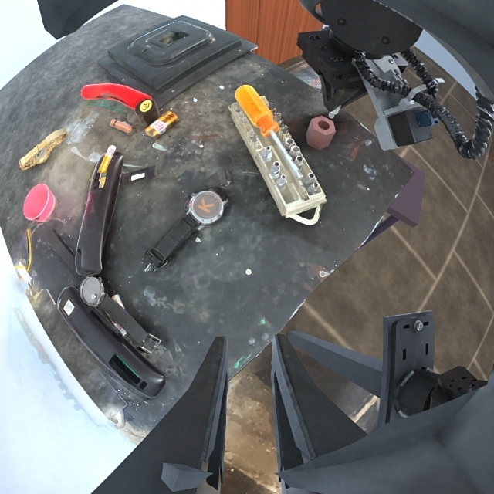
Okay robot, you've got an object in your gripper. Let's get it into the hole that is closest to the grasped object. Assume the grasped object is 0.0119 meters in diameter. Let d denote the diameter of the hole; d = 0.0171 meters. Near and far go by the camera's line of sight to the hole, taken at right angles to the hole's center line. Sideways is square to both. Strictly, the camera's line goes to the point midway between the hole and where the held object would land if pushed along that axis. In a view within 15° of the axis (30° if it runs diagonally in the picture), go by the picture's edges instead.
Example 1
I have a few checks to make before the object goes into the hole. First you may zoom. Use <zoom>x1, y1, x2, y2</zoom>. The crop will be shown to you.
<zoom>270, 80, 370, 180</zoom>
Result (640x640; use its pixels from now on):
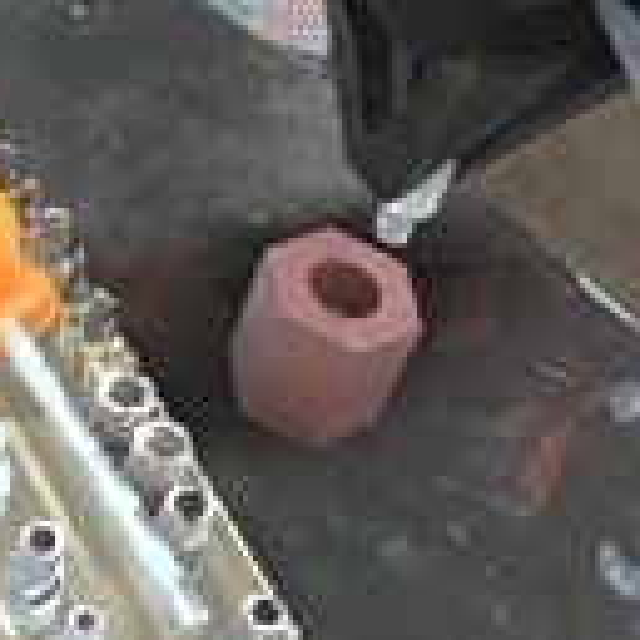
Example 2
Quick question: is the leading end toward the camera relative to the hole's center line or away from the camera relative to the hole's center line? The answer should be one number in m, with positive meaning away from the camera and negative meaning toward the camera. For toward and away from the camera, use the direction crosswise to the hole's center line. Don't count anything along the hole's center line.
-0.004
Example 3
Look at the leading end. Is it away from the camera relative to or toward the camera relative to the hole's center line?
Toward
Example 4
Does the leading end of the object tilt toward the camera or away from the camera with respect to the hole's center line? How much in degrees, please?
Hard to tell from this view: somewhere between 9.0° toward and 23.0° away. A closer look or another angle would help.
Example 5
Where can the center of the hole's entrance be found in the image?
(344, 288)
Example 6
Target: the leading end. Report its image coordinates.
(390, 232)
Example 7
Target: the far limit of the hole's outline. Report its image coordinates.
(355, 264)
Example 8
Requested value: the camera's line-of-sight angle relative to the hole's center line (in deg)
45.7°
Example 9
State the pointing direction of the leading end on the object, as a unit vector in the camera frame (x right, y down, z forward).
[-0.02, 0.22, 0.98]
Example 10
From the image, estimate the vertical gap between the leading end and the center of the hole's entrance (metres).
0.025 m
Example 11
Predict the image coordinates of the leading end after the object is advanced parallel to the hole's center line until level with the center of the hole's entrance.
(355, 308)
